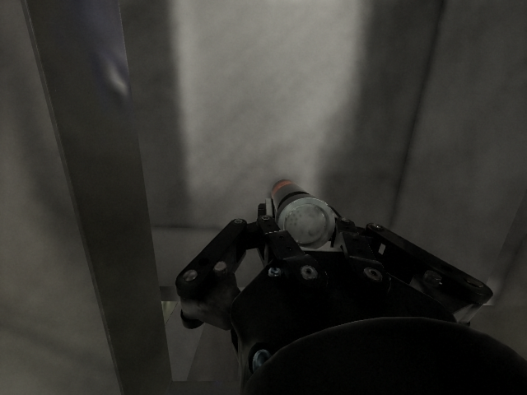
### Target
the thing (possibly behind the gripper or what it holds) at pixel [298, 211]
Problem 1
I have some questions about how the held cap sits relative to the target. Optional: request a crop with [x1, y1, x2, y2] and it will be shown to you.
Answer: [250, 160, 350, 260]
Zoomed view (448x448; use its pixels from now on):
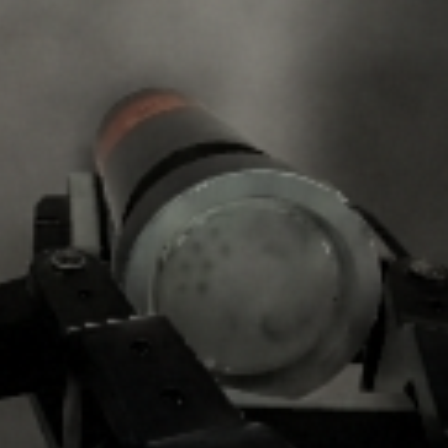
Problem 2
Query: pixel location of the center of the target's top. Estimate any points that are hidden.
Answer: [214, 232]
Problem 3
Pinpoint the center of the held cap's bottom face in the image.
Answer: [232, 266]
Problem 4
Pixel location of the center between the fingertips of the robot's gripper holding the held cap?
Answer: [190, 213]
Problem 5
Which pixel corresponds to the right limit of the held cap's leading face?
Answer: [350, 265]
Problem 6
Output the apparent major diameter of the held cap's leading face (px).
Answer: 238
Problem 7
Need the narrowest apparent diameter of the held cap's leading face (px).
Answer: 216
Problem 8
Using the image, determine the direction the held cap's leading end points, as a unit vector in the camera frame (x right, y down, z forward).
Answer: [-0.02, -0.25, 0.97]
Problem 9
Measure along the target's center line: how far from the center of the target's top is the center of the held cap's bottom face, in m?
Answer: 0.034 m
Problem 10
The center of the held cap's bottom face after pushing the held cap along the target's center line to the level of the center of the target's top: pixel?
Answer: [195, 208]
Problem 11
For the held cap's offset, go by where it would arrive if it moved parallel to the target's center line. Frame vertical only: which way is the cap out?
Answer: Toward the top
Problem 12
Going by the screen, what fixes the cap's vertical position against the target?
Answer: Bring it lower
